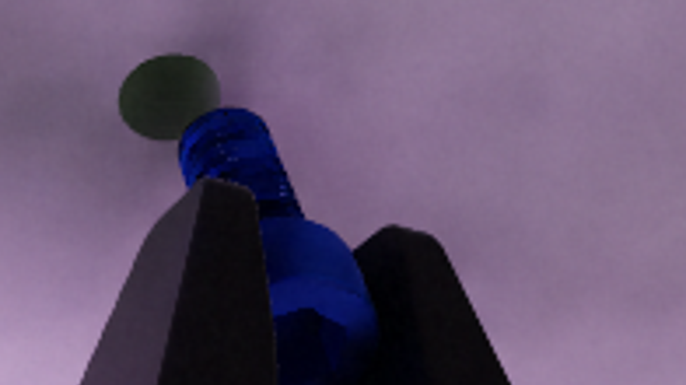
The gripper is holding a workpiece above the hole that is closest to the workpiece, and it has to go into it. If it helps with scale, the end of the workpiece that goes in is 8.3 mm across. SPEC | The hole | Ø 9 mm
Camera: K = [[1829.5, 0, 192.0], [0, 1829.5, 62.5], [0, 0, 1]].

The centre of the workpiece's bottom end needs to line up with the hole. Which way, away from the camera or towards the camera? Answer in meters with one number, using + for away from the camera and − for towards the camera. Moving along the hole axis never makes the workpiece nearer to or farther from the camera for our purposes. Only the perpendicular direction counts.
-0.002
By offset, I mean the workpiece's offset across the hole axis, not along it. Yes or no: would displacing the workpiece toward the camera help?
Yes
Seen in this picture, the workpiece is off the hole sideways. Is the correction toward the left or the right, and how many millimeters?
Toward the left, 3 mm
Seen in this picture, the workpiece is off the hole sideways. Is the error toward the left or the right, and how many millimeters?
Toward the right, 3 mm
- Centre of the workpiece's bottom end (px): (223, 144)
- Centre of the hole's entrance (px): (170, 98)
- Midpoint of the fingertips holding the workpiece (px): (270, 227)
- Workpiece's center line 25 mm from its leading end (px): (281, 323)
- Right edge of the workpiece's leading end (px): (269, 131)
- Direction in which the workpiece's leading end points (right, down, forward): [-0.16, -0.50, 0.85]
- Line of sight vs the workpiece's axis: 34.6°
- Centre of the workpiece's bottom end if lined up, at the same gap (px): (178, 131)
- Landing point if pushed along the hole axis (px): (214, 111)
